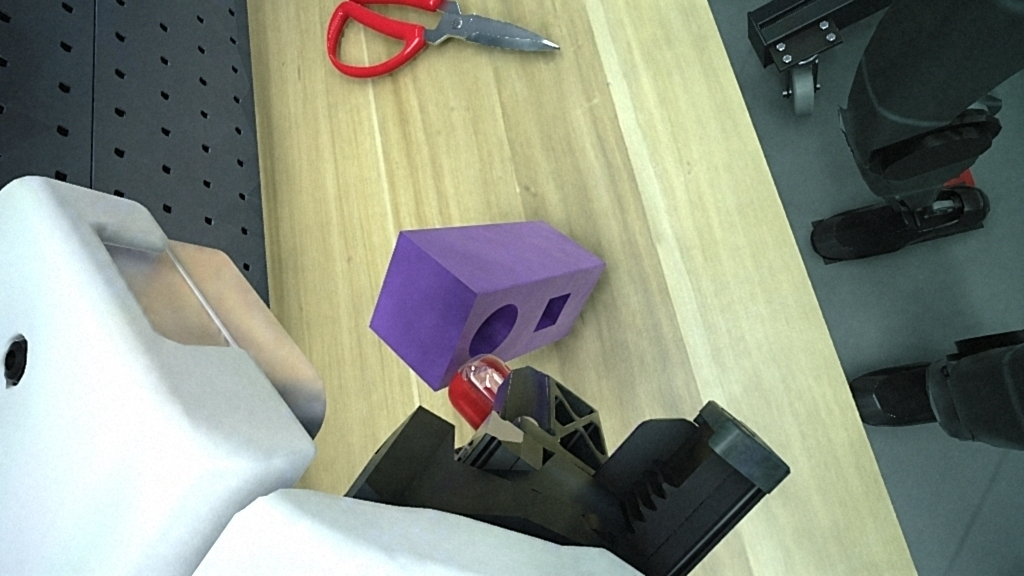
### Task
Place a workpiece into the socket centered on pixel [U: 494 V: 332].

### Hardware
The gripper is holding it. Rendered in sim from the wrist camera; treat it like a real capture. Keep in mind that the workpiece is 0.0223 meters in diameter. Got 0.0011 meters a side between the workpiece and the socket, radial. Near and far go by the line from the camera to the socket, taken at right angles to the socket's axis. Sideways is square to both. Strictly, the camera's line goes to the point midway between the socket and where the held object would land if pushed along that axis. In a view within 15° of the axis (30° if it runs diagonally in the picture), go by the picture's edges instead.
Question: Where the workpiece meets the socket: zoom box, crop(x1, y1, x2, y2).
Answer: crop(330, 240, 560, 470)
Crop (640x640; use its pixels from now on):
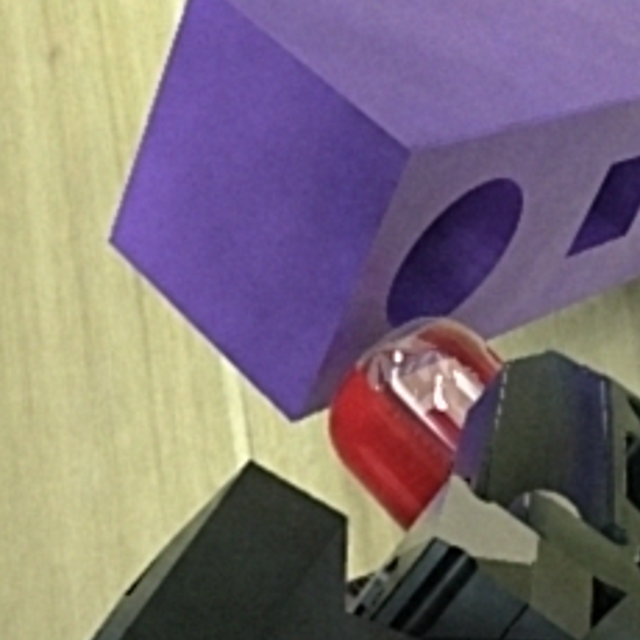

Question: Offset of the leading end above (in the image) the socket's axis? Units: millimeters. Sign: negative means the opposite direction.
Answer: -16.6

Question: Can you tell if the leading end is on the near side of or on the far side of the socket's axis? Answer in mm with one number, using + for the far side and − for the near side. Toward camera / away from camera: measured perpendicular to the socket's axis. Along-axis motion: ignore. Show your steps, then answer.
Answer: Leading end at [380, 367], socket at [456, 256]
Gap along the axis ≈ 4.3 mm
Pushed straight in, it lands at [357, 345]
Its miss has a component of 16.0 px to the near side
Scale that way ≈ 3.3 px/mm
Offset = 16.0 / 3.3 = 4.8 mm
Answer: -4.8

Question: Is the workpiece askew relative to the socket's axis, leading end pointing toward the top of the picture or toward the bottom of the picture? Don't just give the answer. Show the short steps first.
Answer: Leading end at [380, 367]
10 mm back along its center line: [434, 423]
If it were straight, that would be at [437, 419]
The difference has a component of 4.4 px toward the bottom of the picture
At about 8.5 px/mm, that's 4.4 / 8.5 = 0.5 mm
Its back end leans asin(0.5 / 10) = 3° that way, so its leading end points toward the top of the picture
Answer: up
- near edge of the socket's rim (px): [428, 225]
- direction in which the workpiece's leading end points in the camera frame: [-0.68, -0.60, 0.43]
